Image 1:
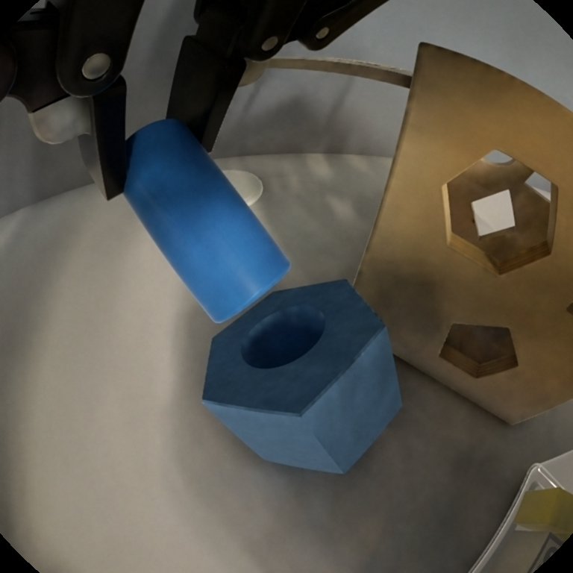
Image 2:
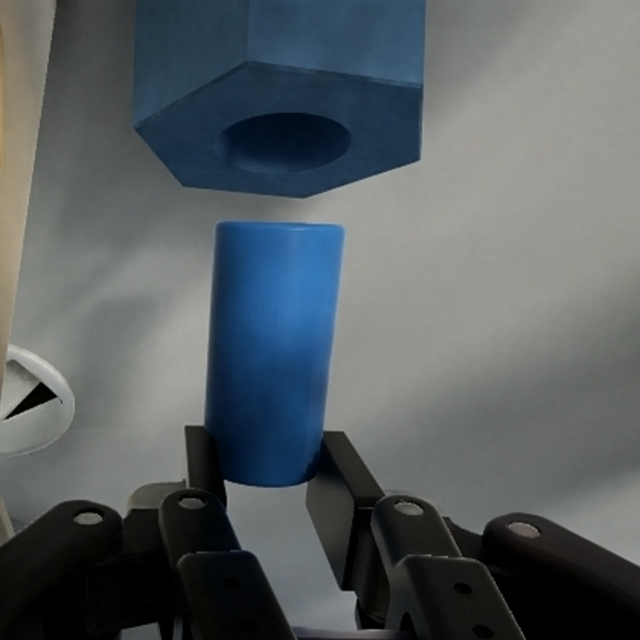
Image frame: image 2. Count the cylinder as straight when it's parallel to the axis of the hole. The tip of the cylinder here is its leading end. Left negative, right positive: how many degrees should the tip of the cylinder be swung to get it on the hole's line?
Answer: -3°

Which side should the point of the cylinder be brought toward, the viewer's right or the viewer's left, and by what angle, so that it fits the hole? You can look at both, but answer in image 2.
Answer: The viewer's left, 3°

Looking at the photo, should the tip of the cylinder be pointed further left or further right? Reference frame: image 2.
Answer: It should be pointed further left.

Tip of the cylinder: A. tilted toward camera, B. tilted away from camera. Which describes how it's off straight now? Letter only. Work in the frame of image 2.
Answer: A

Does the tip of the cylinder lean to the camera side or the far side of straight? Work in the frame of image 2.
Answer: It leans to the camera side, by 19°.

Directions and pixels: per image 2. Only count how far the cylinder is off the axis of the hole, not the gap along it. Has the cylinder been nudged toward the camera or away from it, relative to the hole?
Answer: Away from it
